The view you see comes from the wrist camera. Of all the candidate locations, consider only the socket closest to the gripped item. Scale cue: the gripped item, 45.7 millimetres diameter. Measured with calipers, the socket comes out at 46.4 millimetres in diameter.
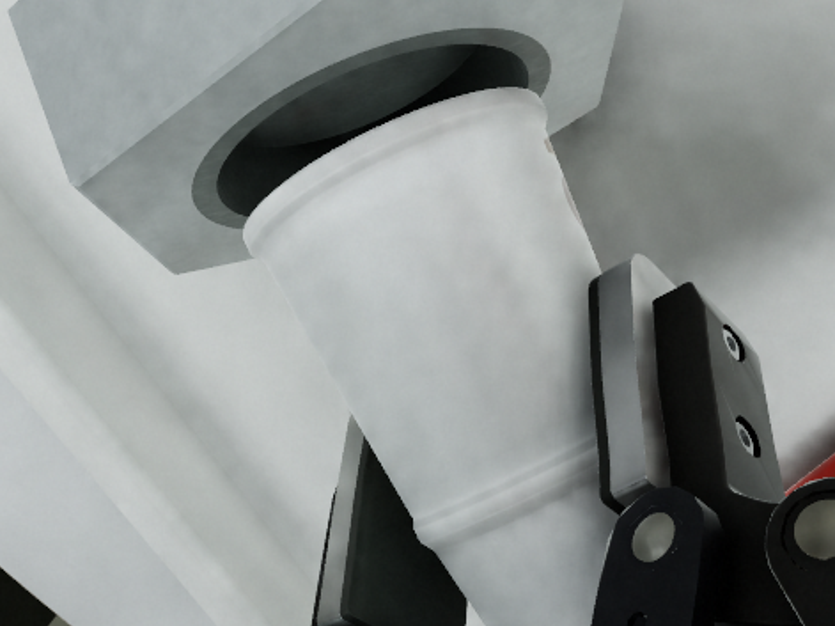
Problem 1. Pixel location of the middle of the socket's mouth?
[377, 140]
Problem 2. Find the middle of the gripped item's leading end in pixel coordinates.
[393, 171]
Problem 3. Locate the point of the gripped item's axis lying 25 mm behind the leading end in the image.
[470, 330]
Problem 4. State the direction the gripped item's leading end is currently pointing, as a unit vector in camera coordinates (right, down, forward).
[-0.43, -0.90, 0.09]
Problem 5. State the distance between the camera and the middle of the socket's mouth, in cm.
15.5 cm
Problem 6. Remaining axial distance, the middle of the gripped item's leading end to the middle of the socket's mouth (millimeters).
5 mm
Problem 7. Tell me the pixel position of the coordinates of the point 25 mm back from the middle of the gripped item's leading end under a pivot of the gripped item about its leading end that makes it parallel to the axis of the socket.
[461, 331]
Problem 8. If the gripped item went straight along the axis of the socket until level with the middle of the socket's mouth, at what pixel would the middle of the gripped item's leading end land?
[380, 141]
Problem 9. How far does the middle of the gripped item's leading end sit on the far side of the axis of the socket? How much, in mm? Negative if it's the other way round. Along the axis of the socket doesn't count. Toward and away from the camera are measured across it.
+1
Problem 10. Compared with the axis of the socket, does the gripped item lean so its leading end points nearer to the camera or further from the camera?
nearer
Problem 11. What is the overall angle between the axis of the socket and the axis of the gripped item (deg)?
6
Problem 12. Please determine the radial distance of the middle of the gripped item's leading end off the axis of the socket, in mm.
1
